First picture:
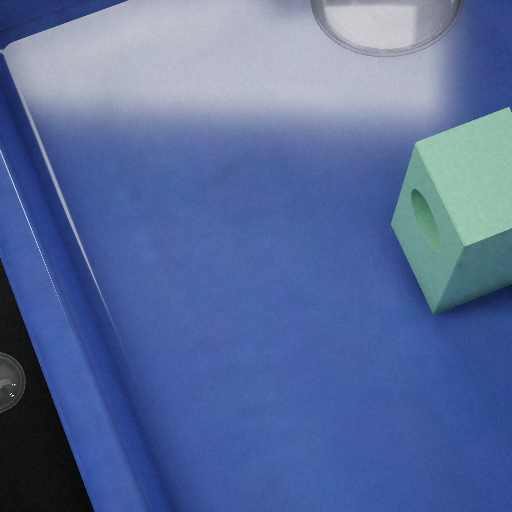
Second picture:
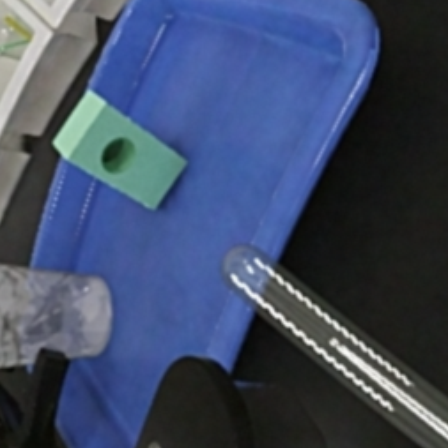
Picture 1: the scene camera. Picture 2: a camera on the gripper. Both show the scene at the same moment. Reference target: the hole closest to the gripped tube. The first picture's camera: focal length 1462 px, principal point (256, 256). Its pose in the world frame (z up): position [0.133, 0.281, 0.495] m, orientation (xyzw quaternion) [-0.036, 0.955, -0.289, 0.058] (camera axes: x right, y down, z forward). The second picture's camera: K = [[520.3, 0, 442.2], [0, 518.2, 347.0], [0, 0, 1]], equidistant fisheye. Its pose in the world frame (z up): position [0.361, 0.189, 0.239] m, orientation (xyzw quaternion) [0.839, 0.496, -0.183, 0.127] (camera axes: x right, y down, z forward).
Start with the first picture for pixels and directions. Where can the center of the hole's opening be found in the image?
(425, 220)
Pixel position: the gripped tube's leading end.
(21, 370)
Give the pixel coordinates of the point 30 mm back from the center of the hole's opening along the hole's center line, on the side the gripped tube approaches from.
(342, 252)
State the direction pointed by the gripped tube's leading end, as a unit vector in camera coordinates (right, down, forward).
[0.90, -0.41, -0.15]
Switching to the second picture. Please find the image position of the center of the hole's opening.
(118, 155)
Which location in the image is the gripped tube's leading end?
(228, 255)
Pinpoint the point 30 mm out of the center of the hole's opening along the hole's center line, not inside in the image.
(137, 173)
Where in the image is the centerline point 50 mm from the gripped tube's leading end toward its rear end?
(326, 336)
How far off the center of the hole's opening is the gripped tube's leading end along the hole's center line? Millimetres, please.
139 mm
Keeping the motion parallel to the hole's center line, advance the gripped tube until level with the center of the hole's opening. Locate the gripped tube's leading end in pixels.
(105, 144)
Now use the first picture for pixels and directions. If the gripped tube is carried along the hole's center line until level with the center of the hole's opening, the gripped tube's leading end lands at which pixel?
(432, 211)
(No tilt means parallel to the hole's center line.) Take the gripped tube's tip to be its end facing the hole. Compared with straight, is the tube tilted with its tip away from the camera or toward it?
It's tilted with its tip toward the camera.
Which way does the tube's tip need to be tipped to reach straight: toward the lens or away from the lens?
Away from the lens, by 16°.
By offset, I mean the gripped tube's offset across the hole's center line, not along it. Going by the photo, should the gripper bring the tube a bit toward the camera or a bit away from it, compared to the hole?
A bit away from the camera, 12 mm.
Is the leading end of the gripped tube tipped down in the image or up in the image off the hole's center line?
Up
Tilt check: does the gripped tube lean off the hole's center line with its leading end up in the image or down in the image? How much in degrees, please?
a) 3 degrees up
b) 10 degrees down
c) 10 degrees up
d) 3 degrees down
a
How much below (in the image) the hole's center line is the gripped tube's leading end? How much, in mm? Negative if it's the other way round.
-2
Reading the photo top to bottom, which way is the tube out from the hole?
Toward the top
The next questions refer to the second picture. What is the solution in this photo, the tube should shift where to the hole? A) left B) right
B
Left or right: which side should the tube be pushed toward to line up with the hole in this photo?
right
